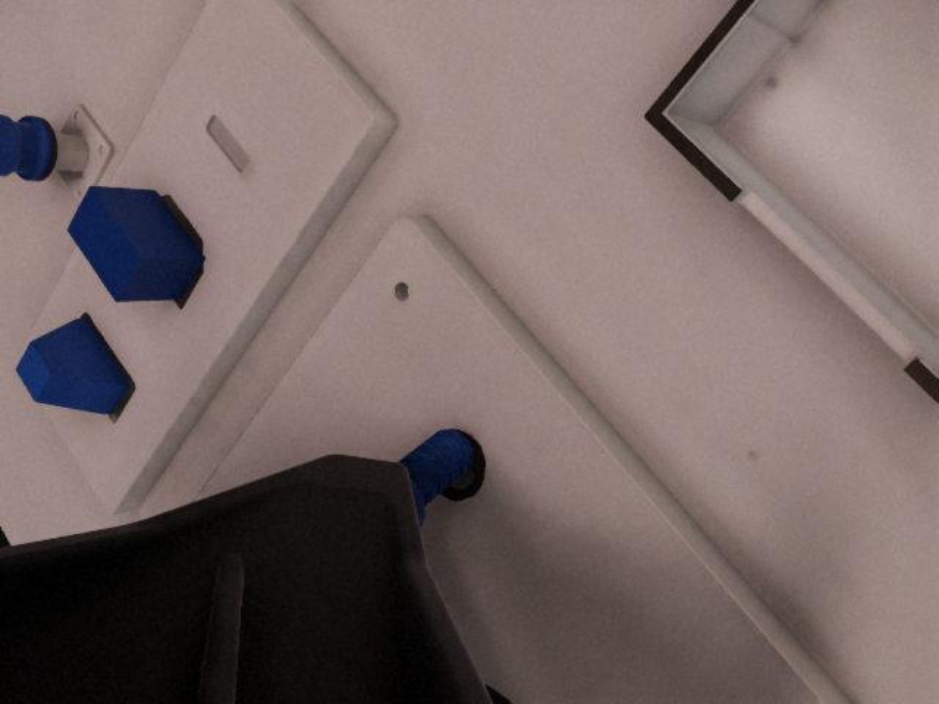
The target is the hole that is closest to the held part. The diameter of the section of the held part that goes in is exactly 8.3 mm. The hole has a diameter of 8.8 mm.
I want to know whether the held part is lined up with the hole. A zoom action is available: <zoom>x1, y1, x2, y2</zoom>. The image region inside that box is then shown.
<zoom>370, 380, 520, 530</zoom>
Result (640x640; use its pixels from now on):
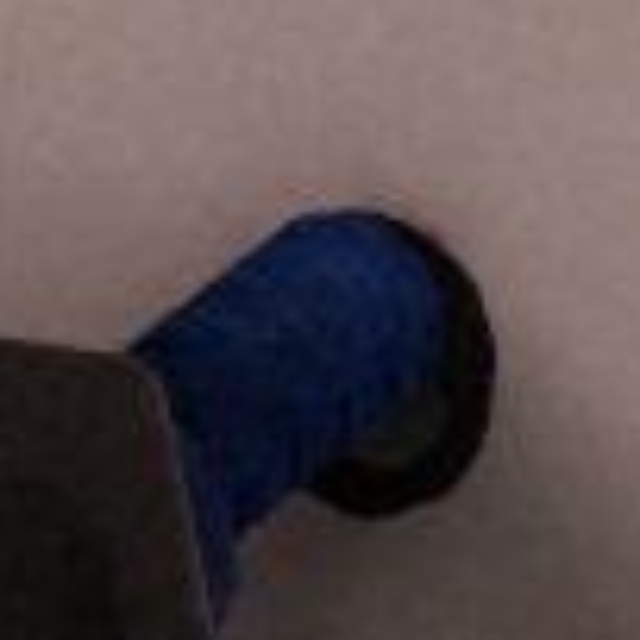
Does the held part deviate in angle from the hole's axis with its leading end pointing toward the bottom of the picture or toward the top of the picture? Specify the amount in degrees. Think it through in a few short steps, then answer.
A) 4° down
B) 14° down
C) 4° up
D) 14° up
Leading end at (354, 302)
10 mm back along its center line: (228, 405)
If it were straight, that would be at (204, 343)
The difference has a component of 66.2 px toward the bottom of the picture
At about 26.3 px/mm, that's 66.2 / 26.3 = 2.5 mm
Its tail end leans asin(2.5 / 10) = 14° that way, so its leading end points toward the top of the picture
=> D
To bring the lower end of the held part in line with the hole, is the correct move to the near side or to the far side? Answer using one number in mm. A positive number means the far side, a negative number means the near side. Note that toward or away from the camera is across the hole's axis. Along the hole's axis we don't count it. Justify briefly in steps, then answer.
Leading end at (354, 302), hole at (364, 364)
Gap along the axis ≈ 2.3 mm
Pushed straight in, it lands at (387, 293)
Its miss has a component of 42.0 px to the near side
Scale that way ≈ 19.79 px/mm
Offset = 42.0 / 19.79 = 2.1 mm
=> 2.1
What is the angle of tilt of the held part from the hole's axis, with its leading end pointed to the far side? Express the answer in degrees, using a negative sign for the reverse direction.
1
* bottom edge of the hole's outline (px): (393, 469)
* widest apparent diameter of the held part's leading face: 207 px
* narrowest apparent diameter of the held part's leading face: 162 px
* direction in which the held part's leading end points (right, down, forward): [0.47, -0.31, 0.83]
